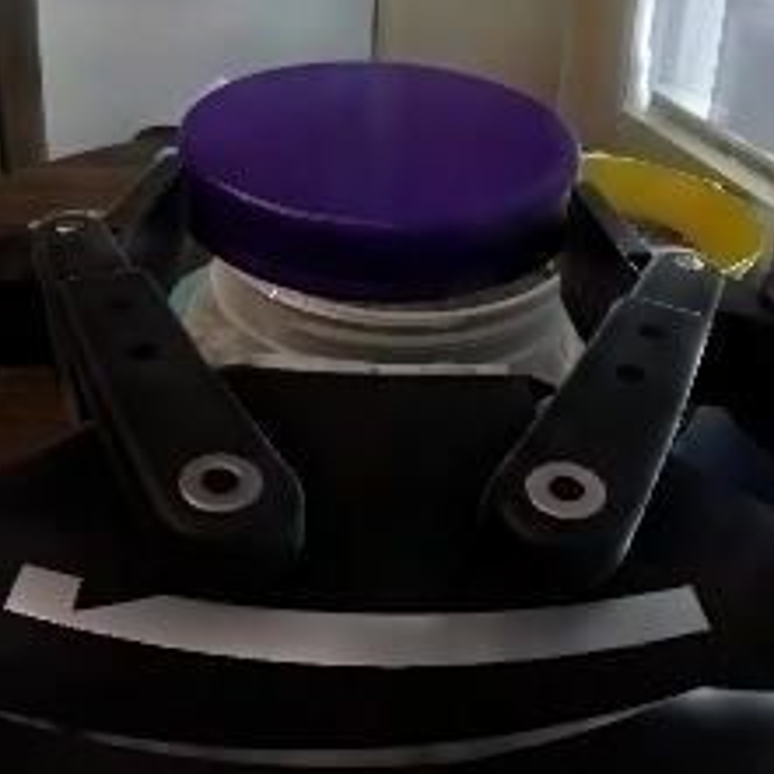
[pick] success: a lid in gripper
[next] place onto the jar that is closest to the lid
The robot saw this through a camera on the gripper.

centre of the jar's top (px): x=399, y=212
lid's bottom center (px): x=377, y=178
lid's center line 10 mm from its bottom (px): x=379, y=139
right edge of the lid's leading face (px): x=575, y=189
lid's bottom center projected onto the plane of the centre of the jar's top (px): x=375, y=209

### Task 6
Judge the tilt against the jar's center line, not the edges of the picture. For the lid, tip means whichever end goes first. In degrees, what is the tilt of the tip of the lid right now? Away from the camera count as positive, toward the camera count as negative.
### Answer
+5.6°
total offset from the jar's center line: 5.8 mm
